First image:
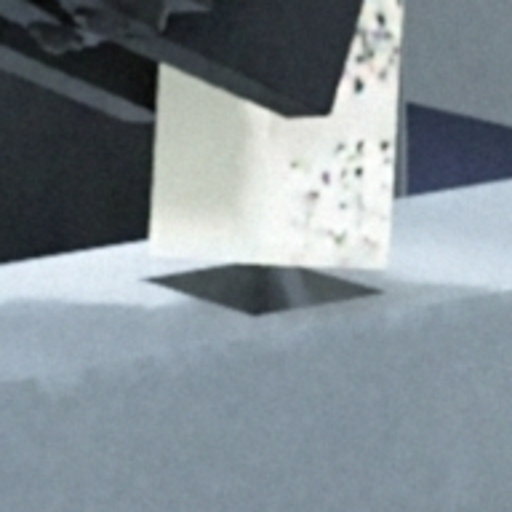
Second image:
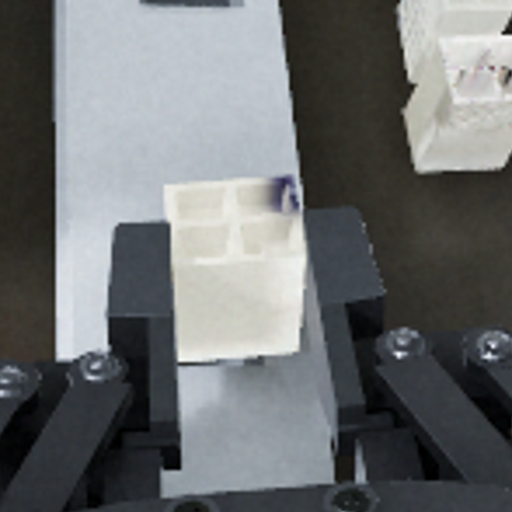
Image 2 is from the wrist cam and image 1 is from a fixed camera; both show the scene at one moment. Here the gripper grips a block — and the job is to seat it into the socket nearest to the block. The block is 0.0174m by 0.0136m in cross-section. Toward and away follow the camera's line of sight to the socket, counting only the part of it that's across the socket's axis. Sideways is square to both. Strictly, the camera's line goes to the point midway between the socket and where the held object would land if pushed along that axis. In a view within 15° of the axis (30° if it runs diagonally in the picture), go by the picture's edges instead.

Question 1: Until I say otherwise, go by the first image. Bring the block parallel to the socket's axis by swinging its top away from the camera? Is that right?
no
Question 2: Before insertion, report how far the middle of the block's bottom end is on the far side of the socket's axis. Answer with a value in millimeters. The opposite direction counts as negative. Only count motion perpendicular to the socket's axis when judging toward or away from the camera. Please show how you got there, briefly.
The first image: leading end at [267, 262], socket at [261, 285]
The second image: leading end at [231, 318], socket at [217, 321]
Let g be the gap along the axis, d the offset away from the first image's camera, and s the offset to the right in the first image
s ≈ 0.6 mm
In the first image it looks 2.0 mm out along the axis: 0.97 g + 0.23 d = 2.0
In the second image it looks 1.6 mm across the axis (right is positive): -0.98 d + 0.18 s = 1.6
Solving: g = 2.4 mm, d = -1.5 mm
Answer: -1.5
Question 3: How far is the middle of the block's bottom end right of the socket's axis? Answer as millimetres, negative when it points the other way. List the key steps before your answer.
Leading end at [267, 262], socket at [261, 285]
Gap along the axis ≈ 2.5 mm
Pushed straight in, it lands at [268, 289]
Its miss has a component of 6.4 px right
Scale that way ≈ 11.49 px/mm
Offset = 6.4 / 11.49 = 0.6 mm
Answer: 0.6
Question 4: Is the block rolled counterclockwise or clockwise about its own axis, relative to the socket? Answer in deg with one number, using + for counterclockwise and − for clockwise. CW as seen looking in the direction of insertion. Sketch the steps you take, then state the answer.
Across its leading end, its midline runs from [204, 259] to [330, 265]
Matched to the socket, that would run from [203, 258] to [330, 265]
So it's rolled about 1° counterclockwise
Answer: 1
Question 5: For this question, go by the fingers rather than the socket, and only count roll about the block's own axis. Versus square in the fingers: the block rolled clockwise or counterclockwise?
counterclockwise
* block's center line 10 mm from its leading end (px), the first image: [274, 146]
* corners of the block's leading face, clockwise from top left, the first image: [146, 254], [270, 260], [391, 269], [264, 263]
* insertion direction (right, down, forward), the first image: [0.01, 0.97, 0.24]
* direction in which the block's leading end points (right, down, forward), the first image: [-0.06, 1.00, 0.03]
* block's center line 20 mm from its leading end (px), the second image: [234, 237]
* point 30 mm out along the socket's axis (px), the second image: [255, 232]
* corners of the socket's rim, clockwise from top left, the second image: [153, 278], [273, 277], [282, 365], [157, 367]
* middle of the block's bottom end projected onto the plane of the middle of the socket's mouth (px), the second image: [228, 324]
